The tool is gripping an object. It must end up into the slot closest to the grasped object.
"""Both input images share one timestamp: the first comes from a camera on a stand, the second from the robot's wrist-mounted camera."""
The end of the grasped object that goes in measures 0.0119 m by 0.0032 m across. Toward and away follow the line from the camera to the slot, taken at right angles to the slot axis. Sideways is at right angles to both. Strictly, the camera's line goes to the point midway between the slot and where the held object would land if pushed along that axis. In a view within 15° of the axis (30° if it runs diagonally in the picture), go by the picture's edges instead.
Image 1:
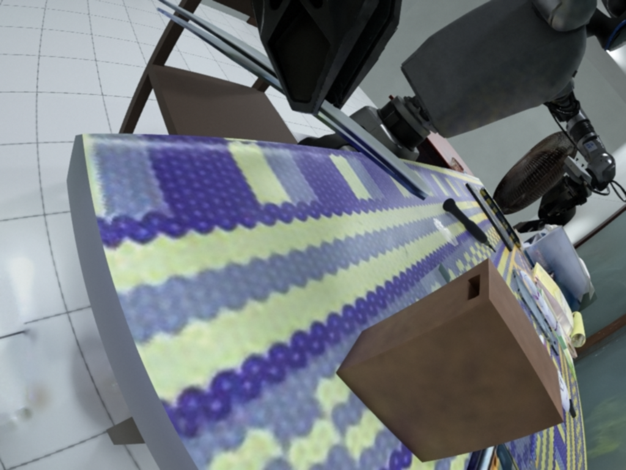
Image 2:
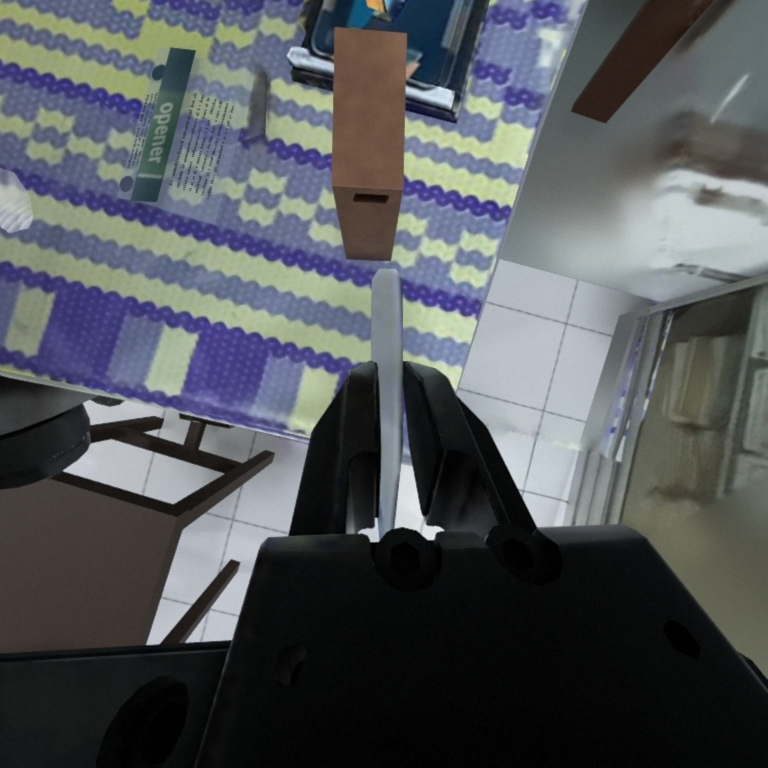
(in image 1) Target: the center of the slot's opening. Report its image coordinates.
[473, 287]

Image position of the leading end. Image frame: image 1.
[427, 195]

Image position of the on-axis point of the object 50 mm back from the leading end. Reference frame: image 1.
[278, 77]

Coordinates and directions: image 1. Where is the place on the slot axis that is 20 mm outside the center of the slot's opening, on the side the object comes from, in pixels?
[432, 231]

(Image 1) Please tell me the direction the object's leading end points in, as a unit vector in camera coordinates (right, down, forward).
[0.74, 0.66, -0.12]

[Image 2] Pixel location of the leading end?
[387, 269]

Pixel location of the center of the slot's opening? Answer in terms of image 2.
[370, 198]

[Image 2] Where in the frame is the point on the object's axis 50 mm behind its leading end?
[386, 407]

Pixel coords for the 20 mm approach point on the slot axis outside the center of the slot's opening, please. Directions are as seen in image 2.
[369, 252]

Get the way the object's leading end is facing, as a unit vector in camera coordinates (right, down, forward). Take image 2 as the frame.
[0.00, -0.99, -0.17]

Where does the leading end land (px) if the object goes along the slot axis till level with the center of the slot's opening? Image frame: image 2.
[388, 186]

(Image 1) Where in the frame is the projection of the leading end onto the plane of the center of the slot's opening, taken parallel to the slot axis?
[494, 285]

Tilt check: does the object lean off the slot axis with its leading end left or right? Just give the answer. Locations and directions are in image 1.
Right

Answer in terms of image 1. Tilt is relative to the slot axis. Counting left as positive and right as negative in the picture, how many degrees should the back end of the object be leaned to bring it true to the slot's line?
-9.4°

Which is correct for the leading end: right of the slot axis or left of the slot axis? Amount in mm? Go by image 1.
Right, 4.9 mm

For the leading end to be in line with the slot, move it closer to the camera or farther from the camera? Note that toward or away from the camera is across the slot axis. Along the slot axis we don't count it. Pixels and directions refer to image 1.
Farther

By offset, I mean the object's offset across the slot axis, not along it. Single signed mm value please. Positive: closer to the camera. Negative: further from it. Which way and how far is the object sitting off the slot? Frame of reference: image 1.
8.0

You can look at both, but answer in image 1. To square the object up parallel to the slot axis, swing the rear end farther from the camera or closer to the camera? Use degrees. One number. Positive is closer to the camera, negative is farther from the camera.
1.3

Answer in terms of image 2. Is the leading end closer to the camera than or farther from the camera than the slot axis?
Closer

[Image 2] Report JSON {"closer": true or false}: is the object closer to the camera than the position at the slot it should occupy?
{"closer": true}
